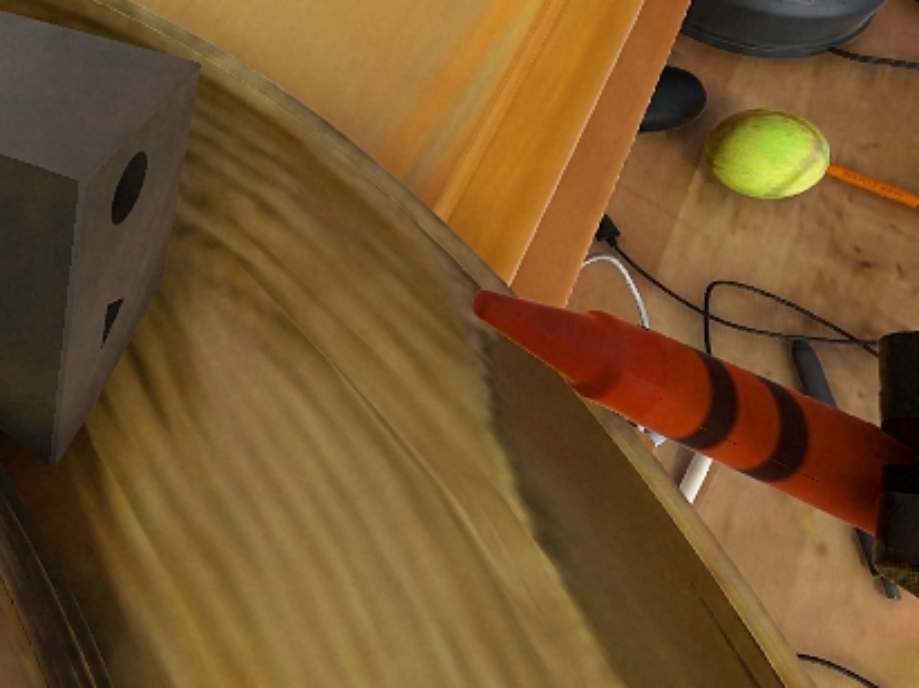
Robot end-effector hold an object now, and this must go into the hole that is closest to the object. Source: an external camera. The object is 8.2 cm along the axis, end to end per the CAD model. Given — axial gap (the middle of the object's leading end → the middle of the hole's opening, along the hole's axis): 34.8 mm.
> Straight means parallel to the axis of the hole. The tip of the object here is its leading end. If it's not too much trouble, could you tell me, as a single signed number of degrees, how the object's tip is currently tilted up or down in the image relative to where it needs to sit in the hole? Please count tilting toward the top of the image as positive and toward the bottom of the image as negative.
+6.2°
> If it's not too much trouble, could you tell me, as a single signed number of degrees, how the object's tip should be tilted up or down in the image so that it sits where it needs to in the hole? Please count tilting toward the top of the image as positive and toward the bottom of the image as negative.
-6.2°
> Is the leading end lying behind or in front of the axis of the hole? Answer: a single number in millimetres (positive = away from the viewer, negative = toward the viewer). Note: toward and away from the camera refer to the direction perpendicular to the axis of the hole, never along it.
-0.6
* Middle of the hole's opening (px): (130, 187)
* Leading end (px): (475, 300)
